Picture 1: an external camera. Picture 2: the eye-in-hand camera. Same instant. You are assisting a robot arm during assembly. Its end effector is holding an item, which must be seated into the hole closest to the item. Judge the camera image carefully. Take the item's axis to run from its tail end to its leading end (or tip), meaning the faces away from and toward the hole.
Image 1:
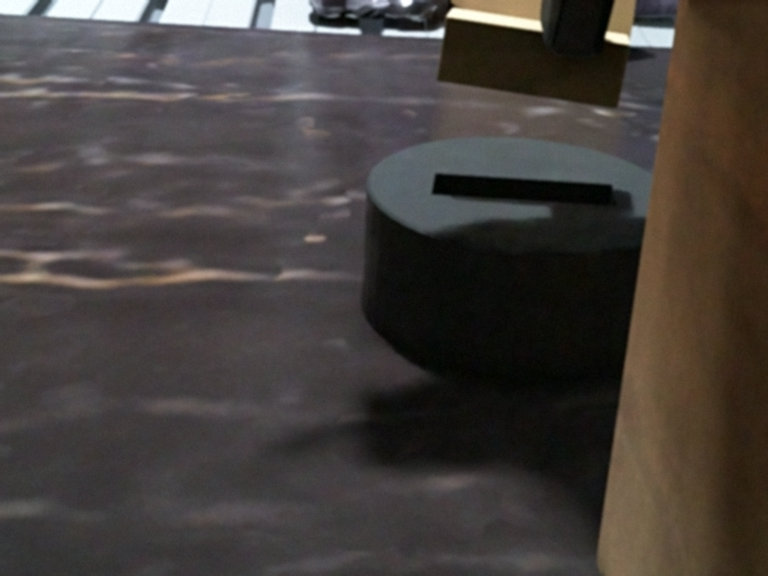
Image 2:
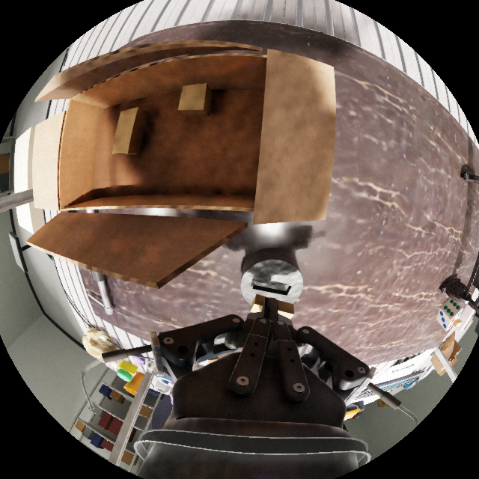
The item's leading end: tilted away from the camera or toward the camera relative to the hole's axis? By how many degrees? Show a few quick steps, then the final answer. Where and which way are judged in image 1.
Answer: If it were straight, the item would be seen about 73° from end-on
It's seen about 79° from end-on
Its tail end leans 79 - 73 = 6° away from the camera, so its leading end points toward the camera
=> toward, 6°

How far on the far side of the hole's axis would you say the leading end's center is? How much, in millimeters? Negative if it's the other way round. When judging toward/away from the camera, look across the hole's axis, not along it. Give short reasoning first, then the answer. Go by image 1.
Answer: Image 1: leading end at (527, 89), hole at (523, 189)
Image 2: leading end at (273, 303), hole at (272, 287)
Let g be the gap along the axis, d the offset away from image 1's camera, and s the offset to the right in image 1
s ≈ -1.4 mm
In image 1 it looks 22.7 mm out along the axis: 0.93 g + 0.36 d = 22.7
In image 2 it looks 16.4 mm out along the axis: 0.58 g + 0.73 d - 0.35 s = 16.4
Solving: g = 23.1 mm, d = 3.5 mm
=> +3.5

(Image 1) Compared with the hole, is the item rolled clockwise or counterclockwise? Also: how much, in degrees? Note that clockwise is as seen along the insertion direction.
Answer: clockwise, 3°

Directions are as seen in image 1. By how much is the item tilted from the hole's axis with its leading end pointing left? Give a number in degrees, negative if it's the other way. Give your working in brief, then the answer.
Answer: Leading end at (527, 89)
10 mm back along its center line: (535, 46)
If it were straight, that would be at (531, 47)
The difference has a component of 3.2 px right
At about 4.43 px/mm, that's 3.2 / 4.43 = 0.7 mm
Its tail end leans asin(0.7 / 10) = 4° that way, so its leading end points left
=> +4

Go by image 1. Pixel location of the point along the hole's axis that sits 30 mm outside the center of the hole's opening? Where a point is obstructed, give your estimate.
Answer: (536, 65)

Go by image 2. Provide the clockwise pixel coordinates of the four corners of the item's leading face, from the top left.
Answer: (256, 293), (293, 304), (288, 311), (252, 301)

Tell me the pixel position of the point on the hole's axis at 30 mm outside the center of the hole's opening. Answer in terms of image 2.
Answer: (273, 304)

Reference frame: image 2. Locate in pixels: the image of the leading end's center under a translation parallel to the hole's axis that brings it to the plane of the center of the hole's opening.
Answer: (272, 290)

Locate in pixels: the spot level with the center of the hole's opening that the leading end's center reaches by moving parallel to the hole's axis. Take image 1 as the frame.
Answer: (517, 183)
